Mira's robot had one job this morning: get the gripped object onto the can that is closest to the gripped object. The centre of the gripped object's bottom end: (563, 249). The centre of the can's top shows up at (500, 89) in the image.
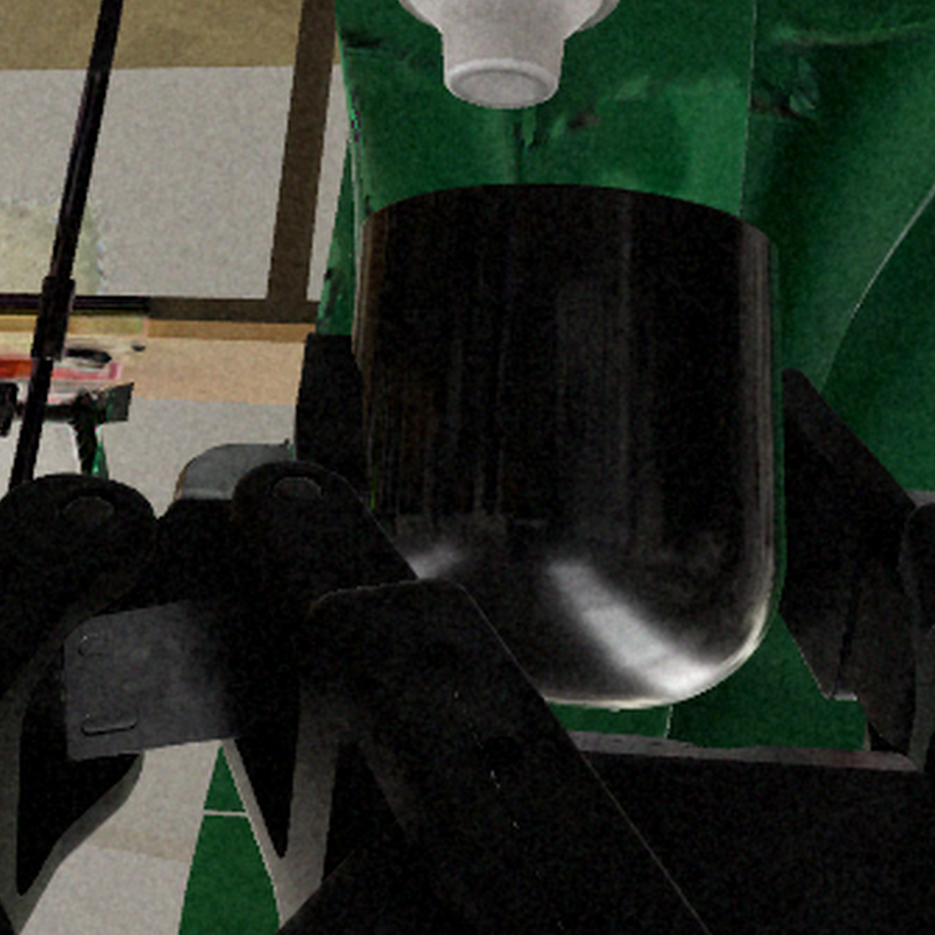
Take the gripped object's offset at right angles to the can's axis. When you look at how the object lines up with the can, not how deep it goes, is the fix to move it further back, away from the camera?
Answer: No
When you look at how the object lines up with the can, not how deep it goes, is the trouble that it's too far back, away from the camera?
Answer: Yes
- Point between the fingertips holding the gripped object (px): (538, 405)
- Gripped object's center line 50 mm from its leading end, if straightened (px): (552, 671)
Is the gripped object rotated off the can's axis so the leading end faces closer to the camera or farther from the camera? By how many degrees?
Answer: 0 deg
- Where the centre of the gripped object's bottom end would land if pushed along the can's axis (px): (566, 98)
